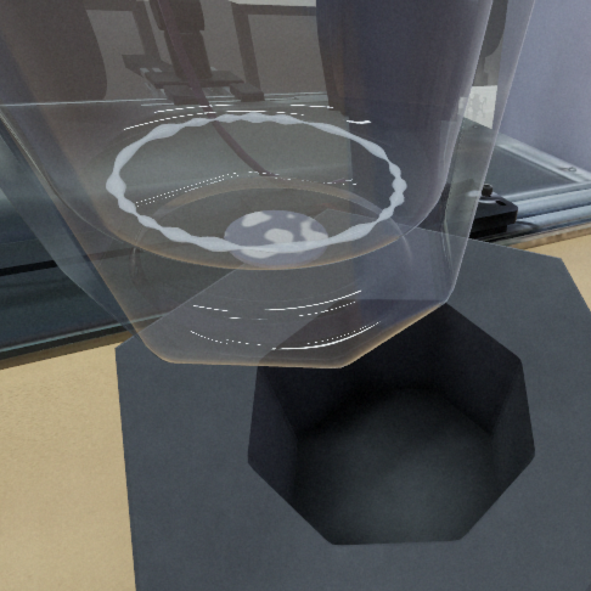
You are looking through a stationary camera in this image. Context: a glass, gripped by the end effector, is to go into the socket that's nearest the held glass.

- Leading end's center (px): (280, 255)
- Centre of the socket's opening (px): (394, 407)
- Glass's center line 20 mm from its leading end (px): (248, 70)
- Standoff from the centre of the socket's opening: 31.7 mm
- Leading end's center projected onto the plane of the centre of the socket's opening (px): (319, 381)

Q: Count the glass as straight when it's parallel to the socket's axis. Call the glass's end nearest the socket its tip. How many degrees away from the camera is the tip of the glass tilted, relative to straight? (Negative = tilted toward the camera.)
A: -11°

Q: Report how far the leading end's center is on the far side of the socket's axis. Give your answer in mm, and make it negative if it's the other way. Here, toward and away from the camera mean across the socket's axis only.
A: +8.6

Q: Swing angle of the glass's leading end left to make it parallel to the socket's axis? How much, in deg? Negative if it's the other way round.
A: -5

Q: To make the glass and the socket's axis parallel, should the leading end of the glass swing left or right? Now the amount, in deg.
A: Right, 5 degrees
